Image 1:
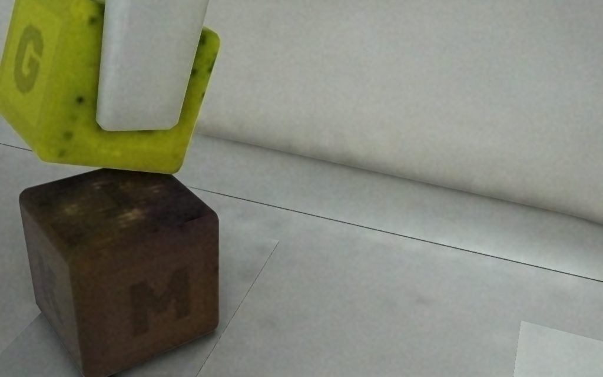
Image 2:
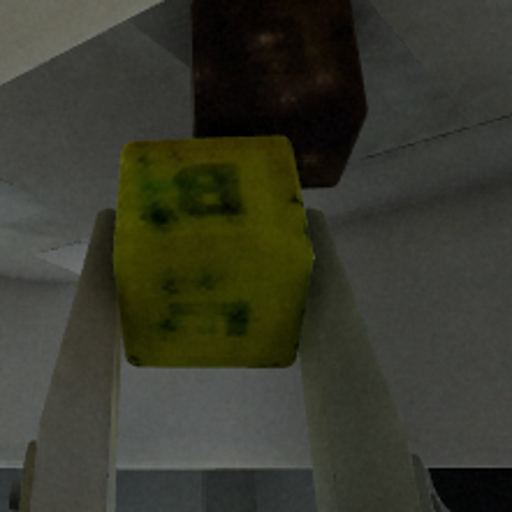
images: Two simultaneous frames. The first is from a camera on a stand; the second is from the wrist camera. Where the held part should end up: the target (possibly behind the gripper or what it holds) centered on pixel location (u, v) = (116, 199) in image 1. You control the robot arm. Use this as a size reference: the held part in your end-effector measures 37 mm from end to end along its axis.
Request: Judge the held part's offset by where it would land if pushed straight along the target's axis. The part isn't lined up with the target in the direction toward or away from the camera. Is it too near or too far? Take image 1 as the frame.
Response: Too far

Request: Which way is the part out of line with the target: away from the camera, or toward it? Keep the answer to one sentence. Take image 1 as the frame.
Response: It is out of line away from the camera.

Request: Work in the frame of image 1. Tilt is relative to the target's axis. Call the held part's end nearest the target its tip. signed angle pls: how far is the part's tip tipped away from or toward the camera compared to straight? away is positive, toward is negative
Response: -8°

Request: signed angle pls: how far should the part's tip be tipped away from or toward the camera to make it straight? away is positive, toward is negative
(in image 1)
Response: +8°

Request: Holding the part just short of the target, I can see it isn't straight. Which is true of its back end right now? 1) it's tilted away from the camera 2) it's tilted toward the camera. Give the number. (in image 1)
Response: 1

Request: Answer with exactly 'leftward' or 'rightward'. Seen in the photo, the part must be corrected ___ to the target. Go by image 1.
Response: rightward

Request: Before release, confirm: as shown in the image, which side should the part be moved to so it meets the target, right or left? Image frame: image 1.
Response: Right

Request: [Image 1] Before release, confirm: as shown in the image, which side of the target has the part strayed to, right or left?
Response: Left

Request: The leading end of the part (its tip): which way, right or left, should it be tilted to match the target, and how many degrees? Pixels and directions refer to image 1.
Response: Right, 19°
